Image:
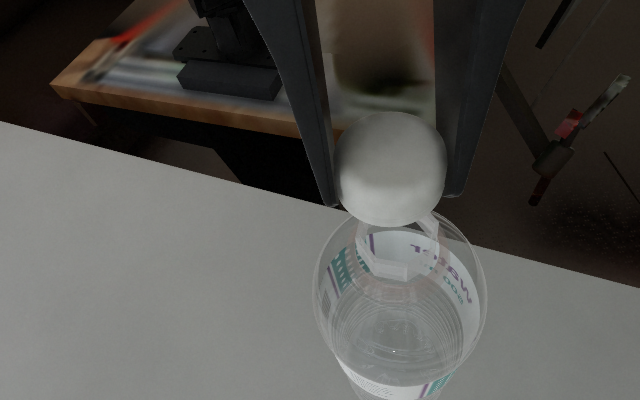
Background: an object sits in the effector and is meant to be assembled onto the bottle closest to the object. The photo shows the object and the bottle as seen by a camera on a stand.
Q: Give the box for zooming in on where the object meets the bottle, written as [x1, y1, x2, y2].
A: [280, 90, 520, 330]
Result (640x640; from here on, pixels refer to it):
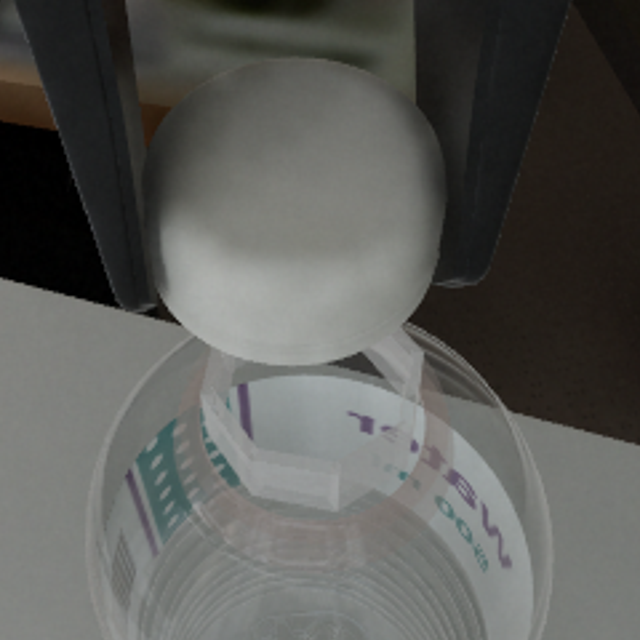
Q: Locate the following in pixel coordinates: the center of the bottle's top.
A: [310, 372]
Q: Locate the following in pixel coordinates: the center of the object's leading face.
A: [289, 238]
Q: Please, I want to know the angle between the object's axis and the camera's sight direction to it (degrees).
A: 34
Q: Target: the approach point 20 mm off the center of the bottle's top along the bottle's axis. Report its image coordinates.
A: [312, 261]
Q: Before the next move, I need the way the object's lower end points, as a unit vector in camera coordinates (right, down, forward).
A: [0.14, 0.52, 0.84]
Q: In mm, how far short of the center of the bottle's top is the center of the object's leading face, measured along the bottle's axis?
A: 11.7 mm
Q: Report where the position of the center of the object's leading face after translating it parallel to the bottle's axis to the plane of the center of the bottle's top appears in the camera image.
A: [290, 302]
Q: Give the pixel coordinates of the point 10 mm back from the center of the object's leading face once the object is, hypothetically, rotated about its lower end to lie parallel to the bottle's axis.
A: [288, 173]
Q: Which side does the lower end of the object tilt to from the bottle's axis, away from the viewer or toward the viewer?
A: Away
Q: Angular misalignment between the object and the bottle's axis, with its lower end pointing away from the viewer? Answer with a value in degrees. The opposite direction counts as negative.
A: 2
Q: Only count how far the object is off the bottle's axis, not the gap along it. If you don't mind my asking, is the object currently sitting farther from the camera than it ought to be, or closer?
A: farther
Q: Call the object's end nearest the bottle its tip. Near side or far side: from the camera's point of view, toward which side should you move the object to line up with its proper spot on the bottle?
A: Near side
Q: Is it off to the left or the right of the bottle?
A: left
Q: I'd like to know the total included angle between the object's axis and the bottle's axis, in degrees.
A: 3
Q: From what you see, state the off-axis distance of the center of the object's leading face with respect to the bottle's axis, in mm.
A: 8.9
